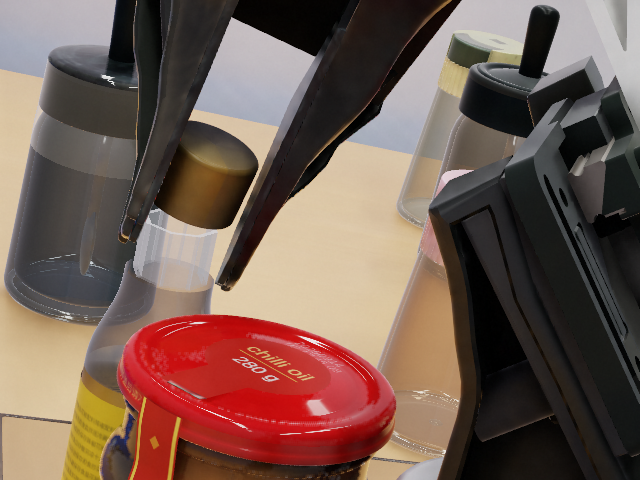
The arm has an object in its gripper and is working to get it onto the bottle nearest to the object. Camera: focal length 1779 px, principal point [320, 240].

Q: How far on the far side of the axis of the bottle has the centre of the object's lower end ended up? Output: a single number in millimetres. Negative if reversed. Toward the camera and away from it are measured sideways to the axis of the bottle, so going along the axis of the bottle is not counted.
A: +6.9
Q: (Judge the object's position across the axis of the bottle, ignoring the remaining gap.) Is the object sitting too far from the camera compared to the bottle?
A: Yes
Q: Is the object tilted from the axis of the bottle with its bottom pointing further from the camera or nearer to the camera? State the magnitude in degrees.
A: Further, 7°
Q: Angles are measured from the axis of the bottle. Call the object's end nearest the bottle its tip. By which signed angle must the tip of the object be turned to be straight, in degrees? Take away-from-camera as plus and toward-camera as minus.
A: -7°
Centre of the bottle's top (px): [180, 222]
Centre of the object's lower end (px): [188, 202]
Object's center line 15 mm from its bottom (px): [209, 157]
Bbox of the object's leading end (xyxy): [142, 175, 233, 230]
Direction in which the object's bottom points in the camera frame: [-0.41, 0.82, 0.40]
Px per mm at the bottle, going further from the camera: 1.2
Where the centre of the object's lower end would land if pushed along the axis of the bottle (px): [185, 215]
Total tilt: 14°
